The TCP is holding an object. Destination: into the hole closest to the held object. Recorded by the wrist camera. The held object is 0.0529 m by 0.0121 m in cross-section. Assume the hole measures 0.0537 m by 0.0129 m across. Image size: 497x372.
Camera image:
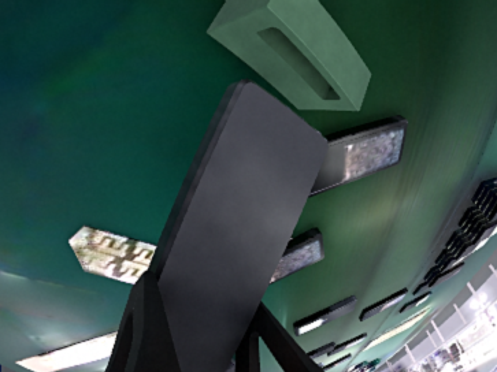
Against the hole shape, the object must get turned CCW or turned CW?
CW
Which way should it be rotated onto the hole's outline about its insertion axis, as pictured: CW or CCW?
CW
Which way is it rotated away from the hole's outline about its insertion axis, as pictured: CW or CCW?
CCW
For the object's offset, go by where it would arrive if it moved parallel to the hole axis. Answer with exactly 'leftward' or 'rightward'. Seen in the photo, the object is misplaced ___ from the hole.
rightward
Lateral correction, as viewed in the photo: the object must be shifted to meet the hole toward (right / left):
Left
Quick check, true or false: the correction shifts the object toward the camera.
False
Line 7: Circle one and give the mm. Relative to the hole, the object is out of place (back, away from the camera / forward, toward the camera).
Forward, toward the camera, 3.6 mm
